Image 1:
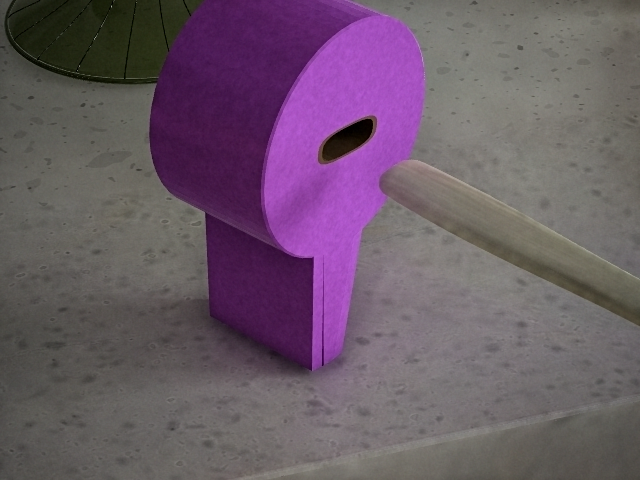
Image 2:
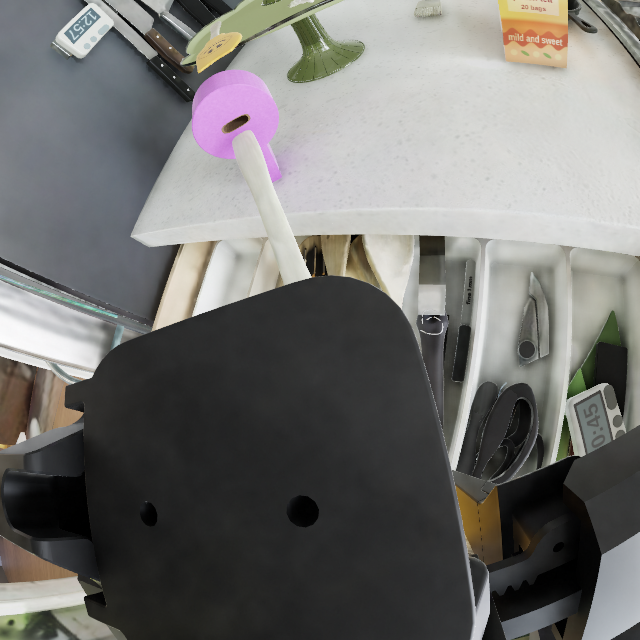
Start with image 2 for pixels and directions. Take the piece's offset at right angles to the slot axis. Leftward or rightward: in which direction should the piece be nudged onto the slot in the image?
Leftward

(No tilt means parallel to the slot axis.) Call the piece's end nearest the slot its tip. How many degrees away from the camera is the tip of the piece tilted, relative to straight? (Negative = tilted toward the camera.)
-5°

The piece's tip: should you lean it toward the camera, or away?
away

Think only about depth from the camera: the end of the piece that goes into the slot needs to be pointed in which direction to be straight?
Away from the camera

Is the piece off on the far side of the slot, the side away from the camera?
Yes

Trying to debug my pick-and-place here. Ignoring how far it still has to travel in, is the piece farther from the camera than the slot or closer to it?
Farther

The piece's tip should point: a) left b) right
b
